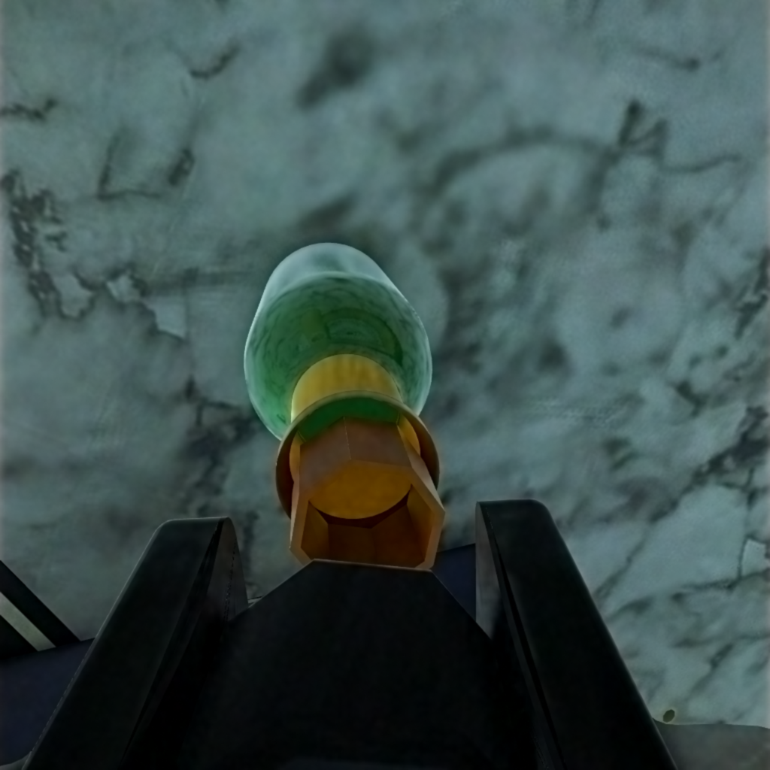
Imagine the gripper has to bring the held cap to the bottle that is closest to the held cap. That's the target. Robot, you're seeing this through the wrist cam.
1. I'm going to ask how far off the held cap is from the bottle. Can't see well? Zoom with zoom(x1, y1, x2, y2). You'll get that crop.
zoom(0, 290, 480, 770)
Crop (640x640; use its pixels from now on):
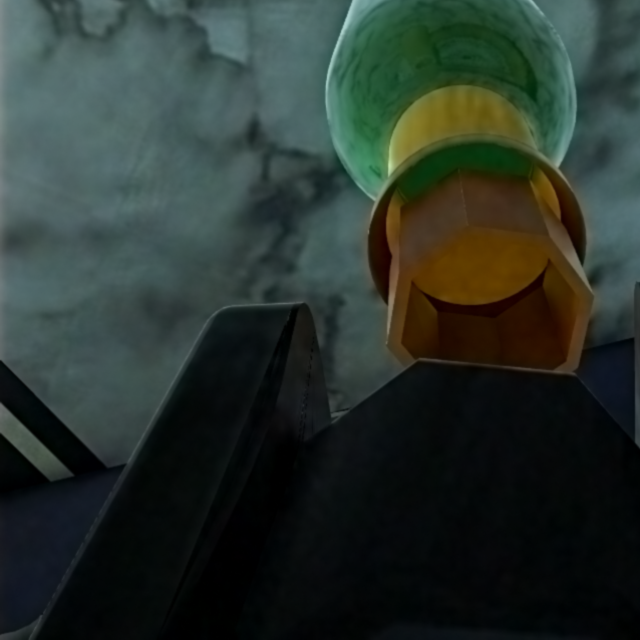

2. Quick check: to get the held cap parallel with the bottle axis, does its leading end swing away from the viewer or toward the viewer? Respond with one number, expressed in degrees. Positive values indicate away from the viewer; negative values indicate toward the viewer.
-1
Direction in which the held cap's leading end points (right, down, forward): [-0.02, -0.27, 0.96]

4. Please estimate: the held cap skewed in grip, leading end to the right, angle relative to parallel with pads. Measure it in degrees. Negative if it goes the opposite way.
0
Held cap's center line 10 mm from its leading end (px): (474, 625)

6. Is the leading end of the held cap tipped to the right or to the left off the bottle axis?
Right

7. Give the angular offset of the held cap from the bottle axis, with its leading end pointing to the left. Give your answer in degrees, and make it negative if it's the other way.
-5
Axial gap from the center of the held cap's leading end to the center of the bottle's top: 31 mm
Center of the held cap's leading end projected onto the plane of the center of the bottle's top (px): (455, 305)
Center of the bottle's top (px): (491, 321)
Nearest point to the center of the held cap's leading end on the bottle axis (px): (529, 533)
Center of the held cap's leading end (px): (477, 513)

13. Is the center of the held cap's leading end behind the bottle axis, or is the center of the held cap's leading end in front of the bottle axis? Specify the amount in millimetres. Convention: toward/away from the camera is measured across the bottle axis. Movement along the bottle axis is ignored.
2 mm in front

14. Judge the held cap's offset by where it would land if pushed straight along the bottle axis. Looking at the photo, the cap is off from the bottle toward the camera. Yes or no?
Yes
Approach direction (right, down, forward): [-0.11, -0.28, 0.95]
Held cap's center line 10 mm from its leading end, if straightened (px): (489, 626)
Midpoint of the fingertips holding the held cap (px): (474, 394)
